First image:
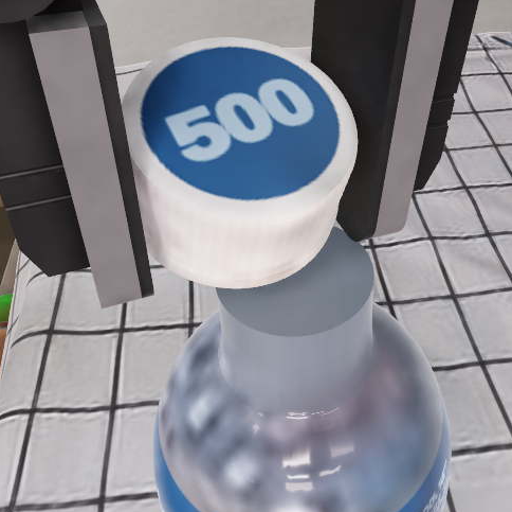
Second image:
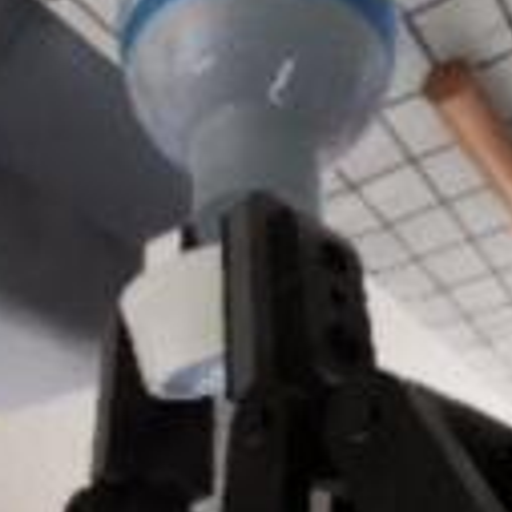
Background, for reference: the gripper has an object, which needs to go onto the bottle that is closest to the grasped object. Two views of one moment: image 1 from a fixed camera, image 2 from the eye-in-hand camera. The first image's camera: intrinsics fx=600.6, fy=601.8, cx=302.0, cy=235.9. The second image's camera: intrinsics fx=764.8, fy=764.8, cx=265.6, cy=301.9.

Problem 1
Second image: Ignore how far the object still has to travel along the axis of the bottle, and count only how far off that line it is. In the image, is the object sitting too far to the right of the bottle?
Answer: No

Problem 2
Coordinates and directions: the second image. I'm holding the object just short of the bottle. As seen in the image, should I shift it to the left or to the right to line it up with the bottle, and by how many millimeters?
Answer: To the right, 10.0 mm

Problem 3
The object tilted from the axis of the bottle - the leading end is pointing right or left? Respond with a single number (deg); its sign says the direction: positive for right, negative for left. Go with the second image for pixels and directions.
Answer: -18

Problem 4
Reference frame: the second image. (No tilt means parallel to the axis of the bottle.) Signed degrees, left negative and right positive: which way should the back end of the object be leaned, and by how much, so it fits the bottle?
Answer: -18°

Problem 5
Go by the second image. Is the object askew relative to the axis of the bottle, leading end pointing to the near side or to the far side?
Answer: near side
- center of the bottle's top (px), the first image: (294, 272)
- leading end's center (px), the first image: (232, 194)
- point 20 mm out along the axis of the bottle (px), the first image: (289, 170)
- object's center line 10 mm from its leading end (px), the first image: (238, 152)
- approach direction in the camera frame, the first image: [0.02, 0.72, 0.69]
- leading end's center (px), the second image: (204, 283)
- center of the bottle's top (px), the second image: (258, 228)
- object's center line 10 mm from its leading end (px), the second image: (219, 332)
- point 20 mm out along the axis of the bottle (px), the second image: (258, 320)
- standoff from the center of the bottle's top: 12.3 mm
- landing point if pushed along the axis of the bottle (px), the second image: (206, 228)
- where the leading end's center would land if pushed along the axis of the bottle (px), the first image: (240, 252)
